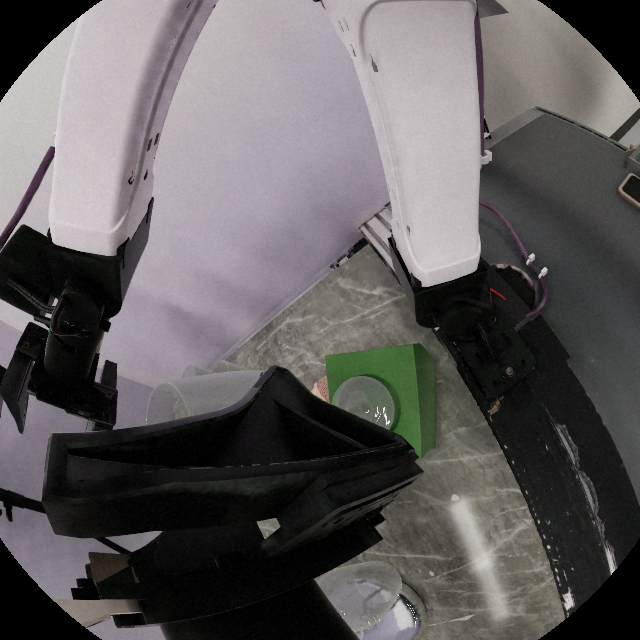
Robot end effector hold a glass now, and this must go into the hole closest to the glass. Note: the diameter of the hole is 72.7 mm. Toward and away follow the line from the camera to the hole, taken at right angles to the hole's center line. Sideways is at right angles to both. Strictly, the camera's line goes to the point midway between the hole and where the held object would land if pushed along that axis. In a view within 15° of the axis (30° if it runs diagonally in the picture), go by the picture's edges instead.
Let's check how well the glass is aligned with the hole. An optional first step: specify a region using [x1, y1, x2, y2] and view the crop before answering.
[300, 350, 430, 480]
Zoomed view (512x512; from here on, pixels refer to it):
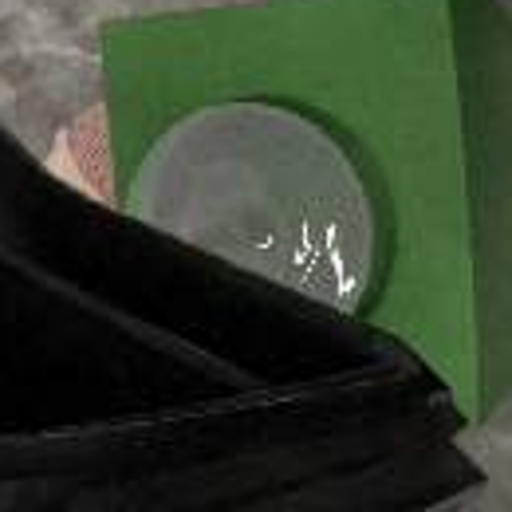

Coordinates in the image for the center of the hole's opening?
(268, 228)

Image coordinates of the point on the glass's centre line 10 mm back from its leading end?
(229, 241)

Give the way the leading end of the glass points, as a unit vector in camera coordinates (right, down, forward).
[0.56, 0.17, 0.81]

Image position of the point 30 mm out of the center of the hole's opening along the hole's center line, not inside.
(212, 253)

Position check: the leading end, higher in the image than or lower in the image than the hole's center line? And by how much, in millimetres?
0.6 mm higher

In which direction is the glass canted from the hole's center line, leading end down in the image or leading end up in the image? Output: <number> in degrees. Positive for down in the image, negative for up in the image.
+4

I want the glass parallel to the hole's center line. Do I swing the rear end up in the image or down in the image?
down
